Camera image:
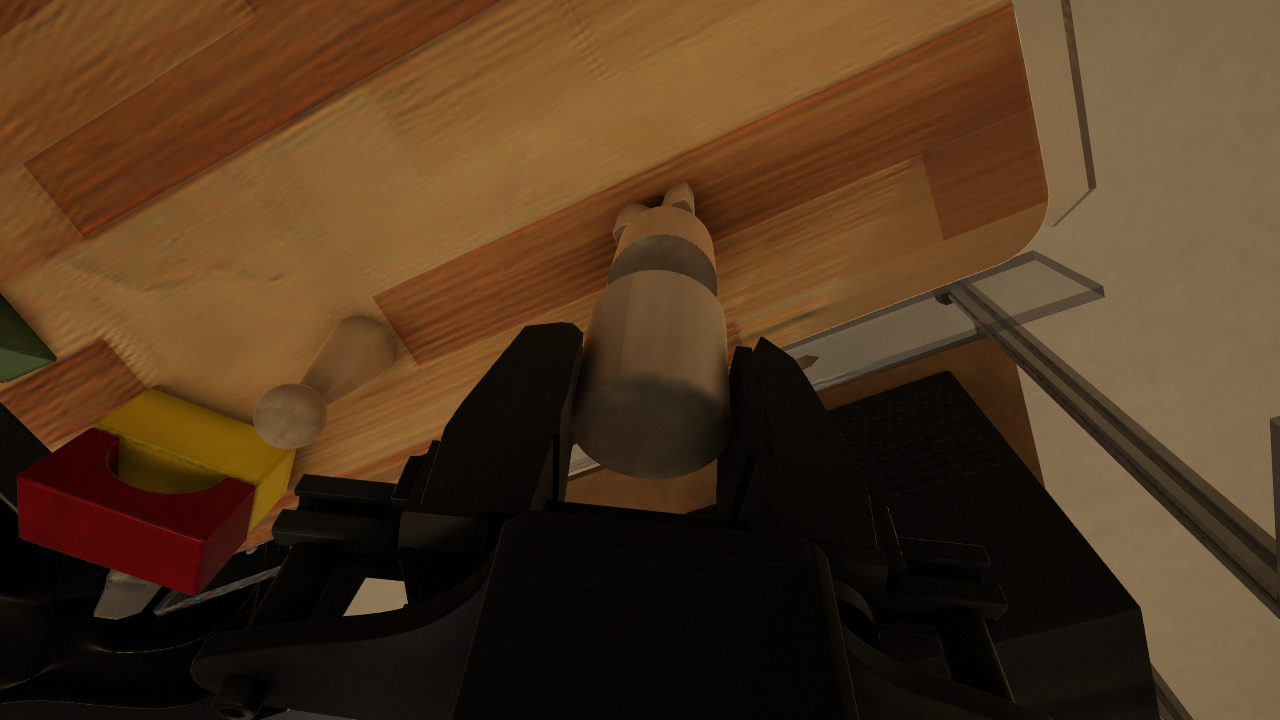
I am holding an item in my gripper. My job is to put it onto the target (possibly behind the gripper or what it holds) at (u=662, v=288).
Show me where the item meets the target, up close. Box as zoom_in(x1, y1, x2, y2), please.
zoom_in(460, 140, 820, 500)
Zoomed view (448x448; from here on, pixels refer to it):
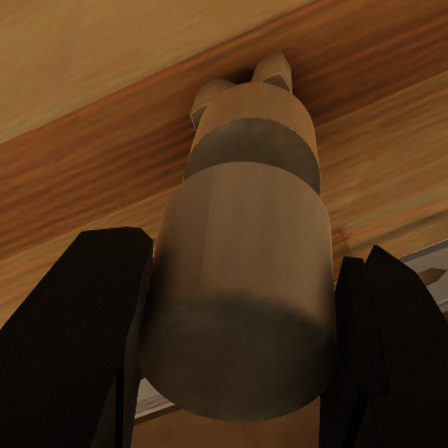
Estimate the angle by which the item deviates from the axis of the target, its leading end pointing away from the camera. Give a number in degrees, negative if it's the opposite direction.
-16
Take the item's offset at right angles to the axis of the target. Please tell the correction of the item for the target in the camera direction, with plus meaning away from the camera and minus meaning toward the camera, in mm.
+3 mm
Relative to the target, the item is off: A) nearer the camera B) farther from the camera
A
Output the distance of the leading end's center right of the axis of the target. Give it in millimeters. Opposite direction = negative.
0
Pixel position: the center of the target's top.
(251, 184)
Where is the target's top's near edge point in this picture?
(258, 116)
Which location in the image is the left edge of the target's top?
(182, 178)
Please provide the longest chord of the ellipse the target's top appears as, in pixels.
138
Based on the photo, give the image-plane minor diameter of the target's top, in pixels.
130
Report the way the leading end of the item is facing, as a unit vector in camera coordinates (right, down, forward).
[0.07, -0.68, 0.73]
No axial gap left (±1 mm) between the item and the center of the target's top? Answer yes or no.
no
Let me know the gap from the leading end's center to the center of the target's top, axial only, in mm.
30
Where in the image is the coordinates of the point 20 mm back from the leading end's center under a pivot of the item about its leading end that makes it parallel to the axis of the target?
(240, 281)
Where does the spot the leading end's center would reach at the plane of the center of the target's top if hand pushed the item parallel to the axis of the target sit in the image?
(251, 169)
